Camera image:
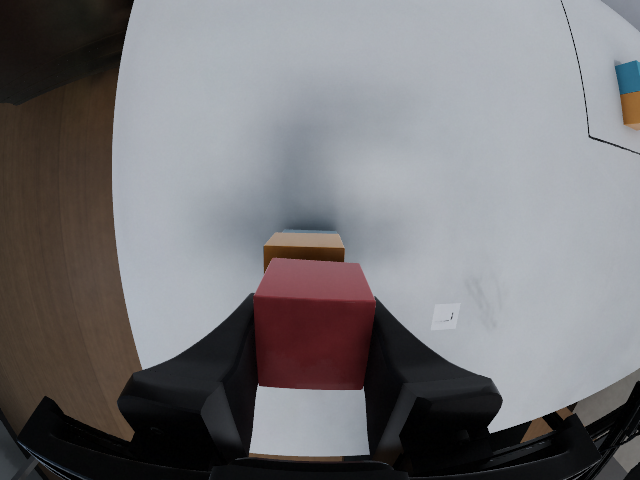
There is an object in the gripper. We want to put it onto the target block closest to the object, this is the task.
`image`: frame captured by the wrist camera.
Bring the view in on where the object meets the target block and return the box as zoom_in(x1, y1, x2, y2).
zoom_in(240, 200, 430, 390)
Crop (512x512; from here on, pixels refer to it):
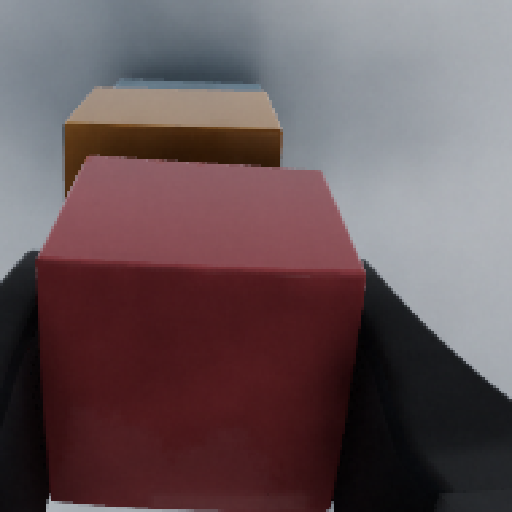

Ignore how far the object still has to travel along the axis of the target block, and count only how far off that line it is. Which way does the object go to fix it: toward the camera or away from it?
Toward the camera, 3 mm.

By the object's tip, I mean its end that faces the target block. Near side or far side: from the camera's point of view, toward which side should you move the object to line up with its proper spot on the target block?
Near side

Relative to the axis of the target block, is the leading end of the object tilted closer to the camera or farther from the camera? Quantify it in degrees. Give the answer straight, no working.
Closer, 3 degrees

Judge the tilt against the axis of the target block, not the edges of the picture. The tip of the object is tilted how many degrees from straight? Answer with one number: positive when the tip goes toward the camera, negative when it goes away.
+3°

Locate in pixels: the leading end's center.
[199, 269]

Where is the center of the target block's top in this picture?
[170, 231]

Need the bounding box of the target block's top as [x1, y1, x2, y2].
[60, 121, 284, 329]

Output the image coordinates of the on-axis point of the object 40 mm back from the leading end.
[196, 402]

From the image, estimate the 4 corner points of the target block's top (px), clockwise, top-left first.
[60, 121], [284, 128], [272, 329], [66, 322]

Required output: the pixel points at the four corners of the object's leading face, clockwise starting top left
[85, 154], [323, 165], [302, 368], [87, 359]

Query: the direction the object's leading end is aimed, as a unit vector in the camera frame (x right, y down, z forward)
[-0.01, -0.24, 0.97]

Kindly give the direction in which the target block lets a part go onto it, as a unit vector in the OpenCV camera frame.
[-0.01, -0.19, 0.98]

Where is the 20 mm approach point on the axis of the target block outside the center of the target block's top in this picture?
[164, 273]

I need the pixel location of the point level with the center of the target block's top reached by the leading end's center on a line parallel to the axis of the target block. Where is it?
[200, 248]
